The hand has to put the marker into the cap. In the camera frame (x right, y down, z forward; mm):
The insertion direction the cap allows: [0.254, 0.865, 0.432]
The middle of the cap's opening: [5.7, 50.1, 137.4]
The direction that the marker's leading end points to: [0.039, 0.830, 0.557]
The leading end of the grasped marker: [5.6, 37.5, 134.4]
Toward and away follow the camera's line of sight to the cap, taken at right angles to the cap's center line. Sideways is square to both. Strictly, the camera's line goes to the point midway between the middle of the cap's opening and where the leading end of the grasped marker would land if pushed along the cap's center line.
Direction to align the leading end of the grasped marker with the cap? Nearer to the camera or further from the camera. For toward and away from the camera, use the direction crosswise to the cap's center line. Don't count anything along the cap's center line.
Nearer
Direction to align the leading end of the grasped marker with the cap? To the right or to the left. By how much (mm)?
Left, 4 mm
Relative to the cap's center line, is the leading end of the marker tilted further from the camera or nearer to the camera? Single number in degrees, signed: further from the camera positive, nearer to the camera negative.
10
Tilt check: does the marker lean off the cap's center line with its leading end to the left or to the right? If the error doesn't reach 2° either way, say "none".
Left
